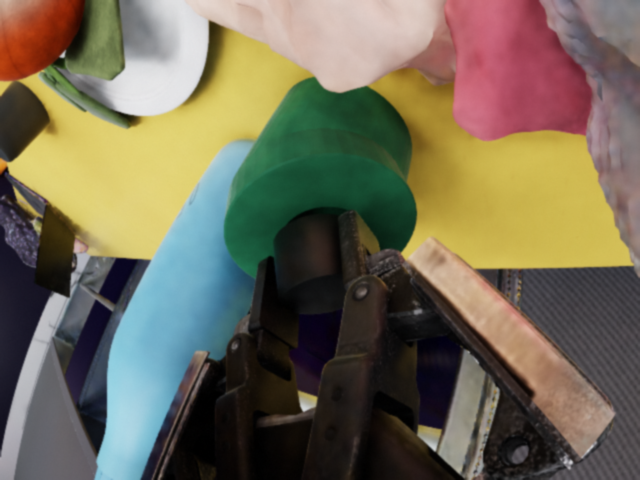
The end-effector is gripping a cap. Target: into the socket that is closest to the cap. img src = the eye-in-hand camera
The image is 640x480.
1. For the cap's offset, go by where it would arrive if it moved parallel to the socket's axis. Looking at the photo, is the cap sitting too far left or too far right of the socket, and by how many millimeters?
Too far left, 3.7 mm

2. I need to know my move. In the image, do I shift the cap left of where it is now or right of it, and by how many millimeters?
Right of it, 3.7 mm

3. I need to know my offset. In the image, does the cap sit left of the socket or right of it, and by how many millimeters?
Left of it, 3.7 mm

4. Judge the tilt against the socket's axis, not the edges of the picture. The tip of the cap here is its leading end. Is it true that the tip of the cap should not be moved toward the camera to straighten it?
Yes

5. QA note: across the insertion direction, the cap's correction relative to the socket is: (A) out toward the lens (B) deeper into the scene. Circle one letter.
B

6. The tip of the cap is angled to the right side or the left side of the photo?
It is angled to the left side.

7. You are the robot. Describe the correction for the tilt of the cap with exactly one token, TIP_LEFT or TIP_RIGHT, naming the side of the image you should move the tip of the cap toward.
TIP_RIGHT
